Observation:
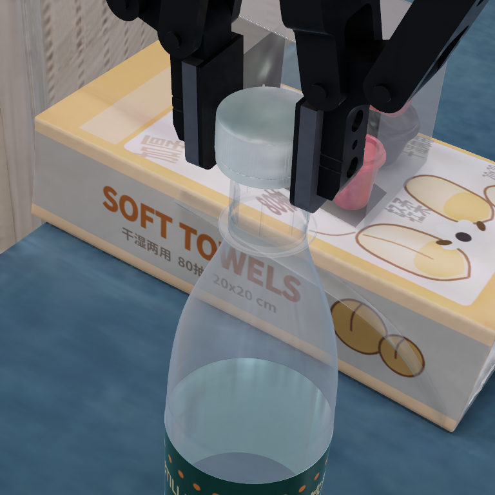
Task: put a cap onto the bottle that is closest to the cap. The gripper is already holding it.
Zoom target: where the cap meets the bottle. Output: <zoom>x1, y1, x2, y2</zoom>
<zoom>180, 80, 340, 240</zoom>
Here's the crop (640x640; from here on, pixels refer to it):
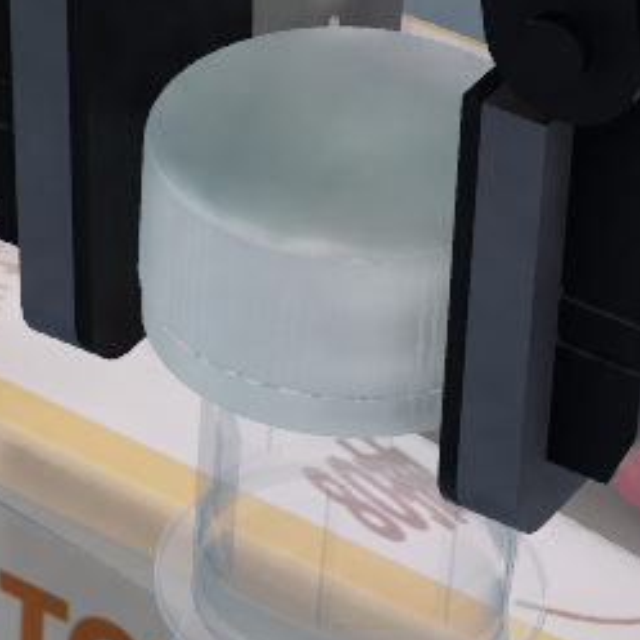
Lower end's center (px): (344, 319)
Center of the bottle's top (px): (368, 395)
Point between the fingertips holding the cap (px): (341, 304)
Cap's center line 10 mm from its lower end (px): (352, 207)
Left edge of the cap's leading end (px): (142, 303)
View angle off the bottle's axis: 55.3 degrees
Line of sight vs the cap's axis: 55.3 degrees
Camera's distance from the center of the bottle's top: 34.1 cm
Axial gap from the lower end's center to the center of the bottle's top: 7 mm
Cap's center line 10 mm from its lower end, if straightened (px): (354, 206)
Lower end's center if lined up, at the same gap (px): (375, 317)
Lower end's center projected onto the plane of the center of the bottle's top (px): (337, 397)

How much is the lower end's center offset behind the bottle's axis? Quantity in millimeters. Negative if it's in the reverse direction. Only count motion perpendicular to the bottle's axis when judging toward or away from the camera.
-1

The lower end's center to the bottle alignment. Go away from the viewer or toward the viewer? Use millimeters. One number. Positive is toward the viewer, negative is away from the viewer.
-1

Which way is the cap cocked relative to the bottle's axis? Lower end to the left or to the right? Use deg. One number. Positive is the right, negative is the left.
+0.9

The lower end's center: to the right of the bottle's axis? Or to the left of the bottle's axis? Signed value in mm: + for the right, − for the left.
-2

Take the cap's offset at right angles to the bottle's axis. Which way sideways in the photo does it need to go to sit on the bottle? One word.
right
